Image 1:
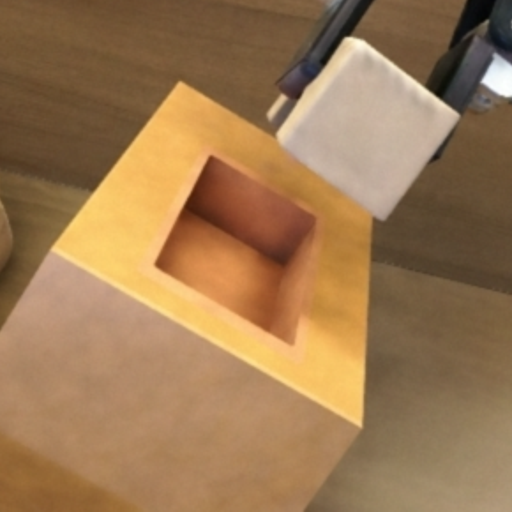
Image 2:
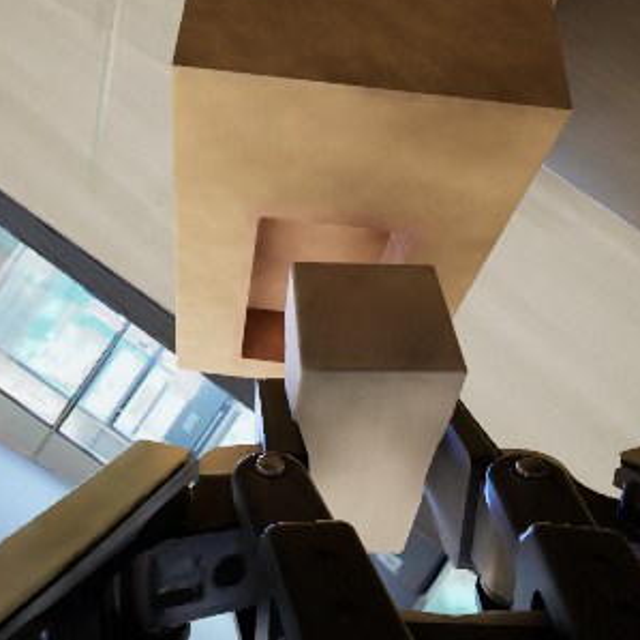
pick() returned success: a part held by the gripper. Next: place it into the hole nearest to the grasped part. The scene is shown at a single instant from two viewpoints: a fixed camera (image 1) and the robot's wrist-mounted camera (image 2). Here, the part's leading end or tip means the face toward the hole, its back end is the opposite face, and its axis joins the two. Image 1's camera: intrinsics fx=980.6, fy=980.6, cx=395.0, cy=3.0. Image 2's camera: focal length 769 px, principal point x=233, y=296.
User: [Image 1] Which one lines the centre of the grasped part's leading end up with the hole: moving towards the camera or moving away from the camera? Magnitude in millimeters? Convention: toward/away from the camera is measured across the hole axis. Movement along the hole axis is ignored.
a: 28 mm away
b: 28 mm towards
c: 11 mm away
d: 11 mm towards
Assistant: d
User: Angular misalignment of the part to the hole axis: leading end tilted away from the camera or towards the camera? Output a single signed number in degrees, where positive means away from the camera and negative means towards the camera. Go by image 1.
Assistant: -16
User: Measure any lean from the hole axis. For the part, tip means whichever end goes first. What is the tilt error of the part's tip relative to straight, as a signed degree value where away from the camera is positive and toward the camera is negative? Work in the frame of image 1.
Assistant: -16°
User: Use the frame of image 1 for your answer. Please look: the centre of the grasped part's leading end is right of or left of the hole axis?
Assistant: right
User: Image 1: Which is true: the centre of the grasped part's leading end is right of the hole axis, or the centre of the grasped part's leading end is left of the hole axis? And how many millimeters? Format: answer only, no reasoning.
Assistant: right, 4 mm
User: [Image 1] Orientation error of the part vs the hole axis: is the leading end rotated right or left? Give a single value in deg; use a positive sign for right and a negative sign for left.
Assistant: -3
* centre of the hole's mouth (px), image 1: x=246, y=238
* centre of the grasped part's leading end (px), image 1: x=317, y=163
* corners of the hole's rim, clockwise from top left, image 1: x=210, y=153, x=317, y=217, x=294, y=347, x=152, y=265
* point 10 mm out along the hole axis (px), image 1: x=268, y=205
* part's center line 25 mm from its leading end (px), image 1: x=378, y=82
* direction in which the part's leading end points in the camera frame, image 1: [-0.60, 0.79, -0.11]
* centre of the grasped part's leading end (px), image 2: x=342, y=365
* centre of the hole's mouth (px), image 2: x=315, y=305
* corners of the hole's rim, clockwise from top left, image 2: x=258, y=215, x=415, y=233, x=357, y=371, x=240, y=358
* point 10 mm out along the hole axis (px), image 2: x=313, y=339
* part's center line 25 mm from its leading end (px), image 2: x=356, y=457
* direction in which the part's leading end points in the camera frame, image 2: [-0.01, -0.67, 0.74]
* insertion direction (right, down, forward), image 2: [0.10, -0.84, 0.54]
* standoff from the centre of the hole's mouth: 22 mm
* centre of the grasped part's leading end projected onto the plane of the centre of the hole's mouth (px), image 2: x=344, y=285
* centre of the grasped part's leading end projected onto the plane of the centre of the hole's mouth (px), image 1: x=271, y=232
